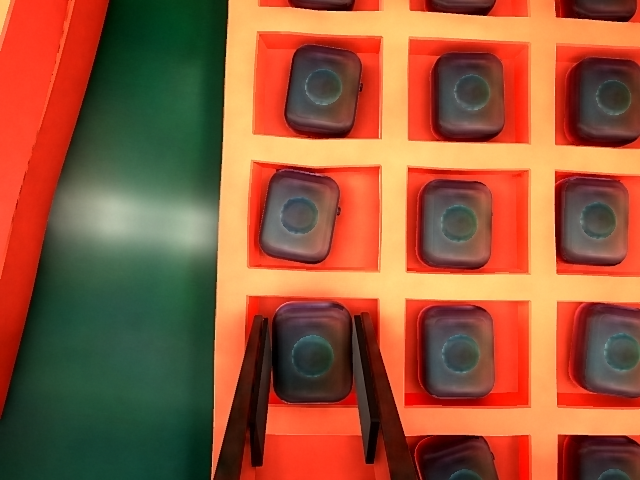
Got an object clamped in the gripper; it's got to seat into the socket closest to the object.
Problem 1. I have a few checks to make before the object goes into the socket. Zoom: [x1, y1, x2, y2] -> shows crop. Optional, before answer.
[180, 230, 430, 480]
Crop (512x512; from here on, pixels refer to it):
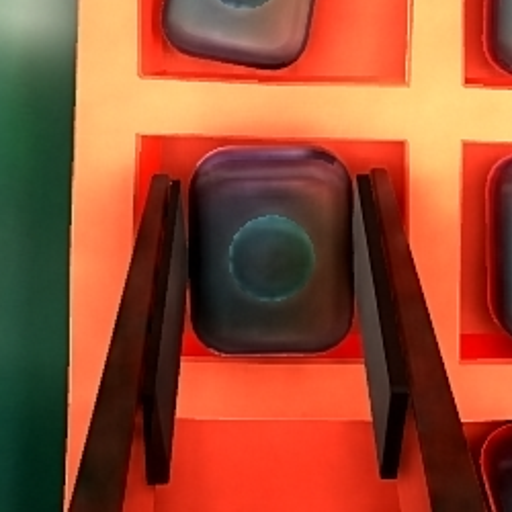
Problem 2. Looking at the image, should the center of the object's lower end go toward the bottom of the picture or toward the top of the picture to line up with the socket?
Down
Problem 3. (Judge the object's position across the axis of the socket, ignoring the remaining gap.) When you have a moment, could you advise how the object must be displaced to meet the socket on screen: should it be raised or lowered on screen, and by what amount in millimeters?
Lowered, 2 mm
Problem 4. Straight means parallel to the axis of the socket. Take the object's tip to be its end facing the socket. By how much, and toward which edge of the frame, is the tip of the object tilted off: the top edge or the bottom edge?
4° toward the top edge
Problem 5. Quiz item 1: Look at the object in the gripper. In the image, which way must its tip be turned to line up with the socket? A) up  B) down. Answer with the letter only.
B
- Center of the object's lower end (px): (271, 241)
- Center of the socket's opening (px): (272, 248)
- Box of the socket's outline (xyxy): [131, 134, 409, 363]
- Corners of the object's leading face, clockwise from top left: (192, 145), (349, 143), (350, 336), (194, 339)
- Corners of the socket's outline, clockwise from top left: (139, 134), (409, 141), (405, 363), (131, 359)
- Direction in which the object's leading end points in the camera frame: [-0.02, -0.02, 1.00]
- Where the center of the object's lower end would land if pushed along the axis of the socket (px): (271, 239)
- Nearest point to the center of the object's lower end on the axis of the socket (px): (272, 251)
